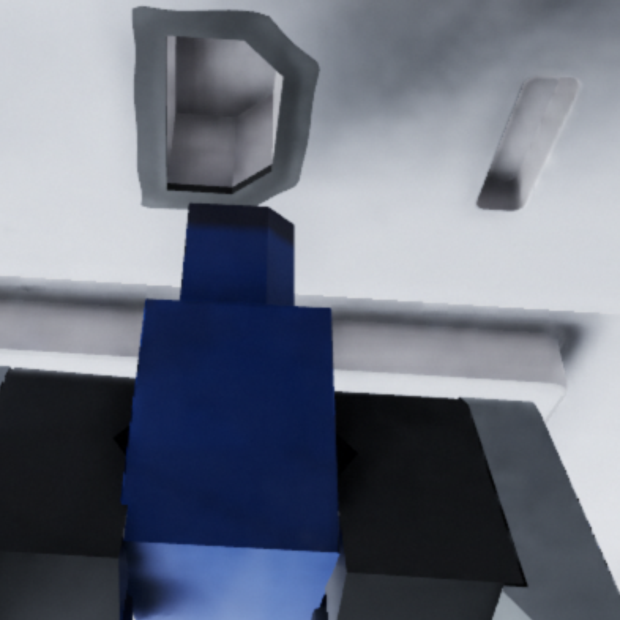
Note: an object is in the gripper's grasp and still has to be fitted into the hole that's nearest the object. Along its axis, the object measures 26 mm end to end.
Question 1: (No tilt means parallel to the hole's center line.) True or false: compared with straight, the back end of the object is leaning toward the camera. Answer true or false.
false

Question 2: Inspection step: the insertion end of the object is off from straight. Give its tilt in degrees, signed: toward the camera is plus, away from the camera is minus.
2°

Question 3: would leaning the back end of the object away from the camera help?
no

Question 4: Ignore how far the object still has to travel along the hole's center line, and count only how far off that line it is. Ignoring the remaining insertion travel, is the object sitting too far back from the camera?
Yes.

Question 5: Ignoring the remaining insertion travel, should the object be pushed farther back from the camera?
No.

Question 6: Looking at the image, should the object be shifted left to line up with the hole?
Yes
